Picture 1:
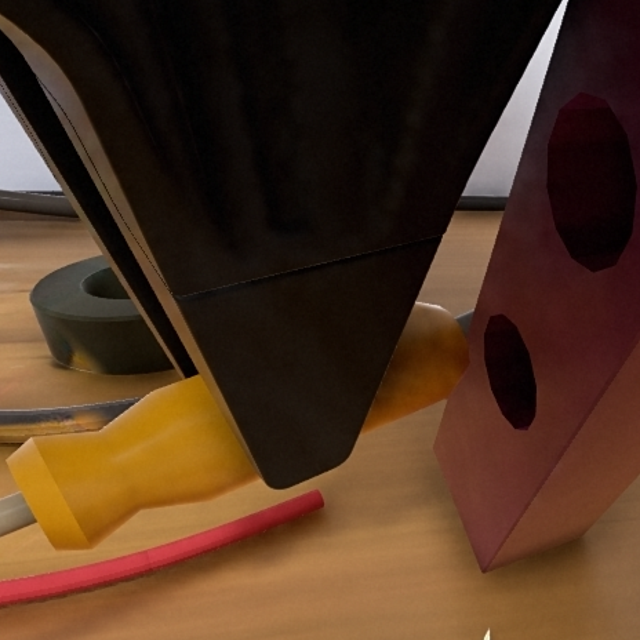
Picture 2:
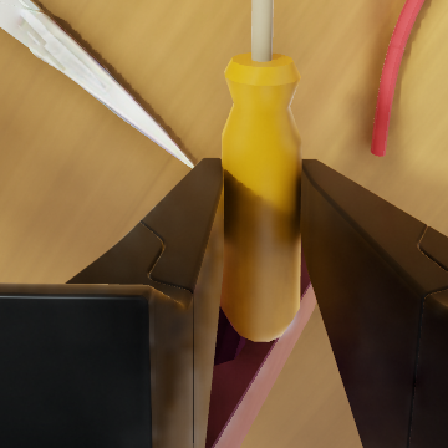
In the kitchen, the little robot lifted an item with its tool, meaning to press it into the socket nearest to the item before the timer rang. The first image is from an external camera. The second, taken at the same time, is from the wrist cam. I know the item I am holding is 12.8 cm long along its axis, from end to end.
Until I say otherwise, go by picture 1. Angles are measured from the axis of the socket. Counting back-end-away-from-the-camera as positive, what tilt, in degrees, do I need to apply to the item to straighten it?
9 degrees
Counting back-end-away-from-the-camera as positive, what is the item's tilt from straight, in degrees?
-9 degrees
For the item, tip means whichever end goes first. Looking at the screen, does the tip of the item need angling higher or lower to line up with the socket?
Lower
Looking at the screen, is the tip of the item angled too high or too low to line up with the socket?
Too high
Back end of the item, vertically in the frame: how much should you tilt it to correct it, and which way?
10°, up
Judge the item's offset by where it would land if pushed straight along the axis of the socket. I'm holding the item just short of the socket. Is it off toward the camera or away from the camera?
It's off away from the camera.
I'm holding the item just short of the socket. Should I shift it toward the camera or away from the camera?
I should shift it toward the camera.
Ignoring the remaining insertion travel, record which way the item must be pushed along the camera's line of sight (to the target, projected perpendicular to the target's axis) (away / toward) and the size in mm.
Toward, 8.6 mm
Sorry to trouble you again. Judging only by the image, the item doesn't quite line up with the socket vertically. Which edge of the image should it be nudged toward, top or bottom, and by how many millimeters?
Bottom, 7.2 mm
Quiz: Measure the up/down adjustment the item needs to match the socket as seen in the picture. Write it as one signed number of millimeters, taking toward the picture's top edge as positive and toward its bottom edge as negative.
-7.2 mm
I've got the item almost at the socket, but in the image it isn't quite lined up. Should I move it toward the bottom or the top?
bottom
